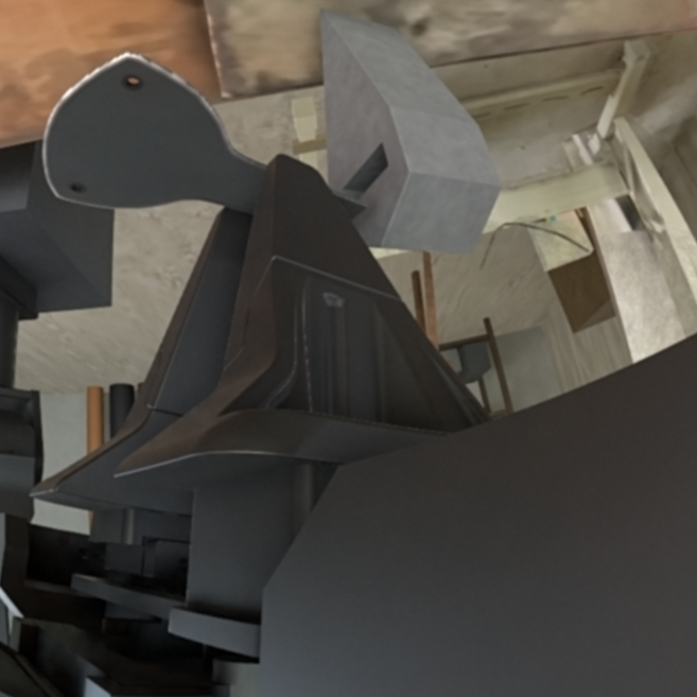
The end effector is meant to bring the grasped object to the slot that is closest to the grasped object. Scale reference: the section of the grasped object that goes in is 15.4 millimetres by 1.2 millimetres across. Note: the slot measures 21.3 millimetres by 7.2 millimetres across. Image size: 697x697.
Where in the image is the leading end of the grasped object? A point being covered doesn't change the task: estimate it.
[350, 220]
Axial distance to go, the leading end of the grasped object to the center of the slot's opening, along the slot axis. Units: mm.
5 mm
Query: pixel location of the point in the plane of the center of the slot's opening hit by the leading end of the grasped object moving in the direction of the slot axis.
[367, 221]
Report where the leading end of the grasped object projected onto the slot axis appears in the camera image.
[347, 175]
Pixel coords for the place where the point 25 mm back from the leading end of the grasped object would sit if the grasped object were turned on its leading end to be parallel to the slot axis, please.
[253, 209]
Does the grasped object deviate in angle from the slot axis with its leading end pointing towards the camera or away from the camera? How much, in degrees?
4 degrees away
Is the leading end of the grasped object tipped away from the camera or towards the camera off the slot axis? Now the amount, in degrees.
4 degrees away
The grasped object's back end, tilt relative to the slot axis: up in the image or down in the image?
Up
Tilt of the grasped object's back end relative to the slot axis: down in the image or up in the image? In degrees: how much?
9 degrees up
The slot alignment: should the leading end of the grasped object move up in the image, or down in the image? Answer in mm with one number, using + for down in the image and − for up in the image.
-11
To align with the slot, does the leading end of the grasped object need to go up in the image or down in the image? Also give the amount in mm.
11 mm up
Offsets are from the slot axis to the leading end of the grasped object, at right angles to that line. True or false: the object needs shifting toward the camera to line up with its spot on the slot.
False
